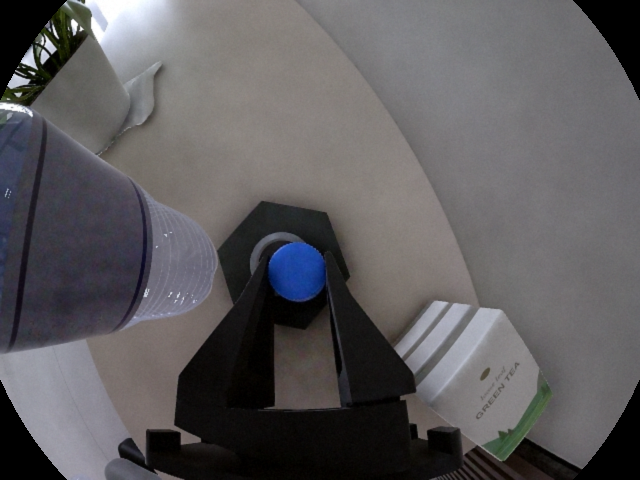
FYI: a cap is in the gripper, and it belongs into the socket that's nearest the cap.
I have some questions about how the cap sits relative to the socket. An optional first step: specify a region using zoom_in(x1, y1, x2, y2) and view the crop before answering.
zoom_in(230, 210, 390, 370)
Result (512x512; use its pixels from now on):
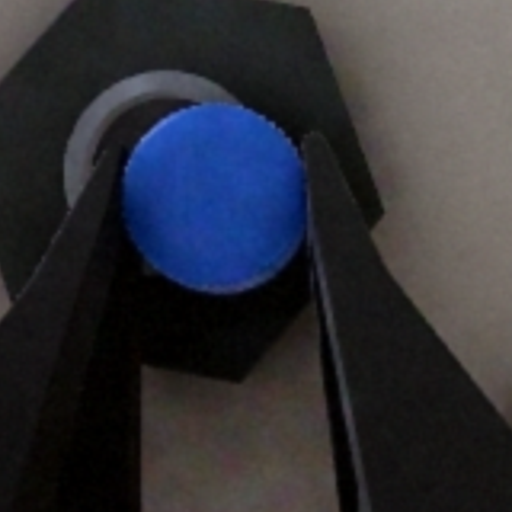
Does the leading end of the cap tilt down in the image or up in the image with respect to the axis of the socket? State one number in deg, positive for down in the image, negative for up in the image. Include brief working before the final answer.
Leading end at (220, 204)
10 mm back along its center line: (214, 195)
If it were straight, that would be at (218, 203)
The difference has a component of 8.2 px up in the image
At about 6.49 px/mm, that's 8.2 / 6.49 = 1.3 mm
Its back end leans asin(1.3 / 10) = 7° that way, so its leading end points down in the image
=> 7
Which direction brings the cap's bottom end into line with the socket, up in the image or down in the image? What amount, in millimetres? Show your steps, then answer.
Leading end at (220, 204), socket at (164, 172)
Gap along the axis ≈ 10.5 mm
Pushed straight in, it lands at (222, 206)
Its miss has a component of 32.7 px down in the image
Scale that way ≈ 5.53 px/mm
Offset = 32.7 / 5.53 = 5.9 mm
=> up, 5.9 mm
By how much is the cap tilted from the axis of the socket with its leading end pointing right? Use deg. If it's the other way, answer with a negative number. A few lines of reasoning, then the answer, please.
Leading end at (220, 204)
10 mm back along its center line: (214, 195)
If it were straight, that would be at (218, 203)
The difference has a component of 4.4 px left
At about 6.5 px/mm, that's 4.4 / 6.5 = 0.7 mm
Its back end leans asin(0.7 / 10) = 4° that way, so its leading end points right
=> 4
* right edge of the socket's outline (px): (248, 173)
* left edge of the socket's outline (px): (82, 171)
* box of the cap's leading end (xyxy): [133, 119, 309, 293]
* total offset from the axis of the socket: 12.1 mm
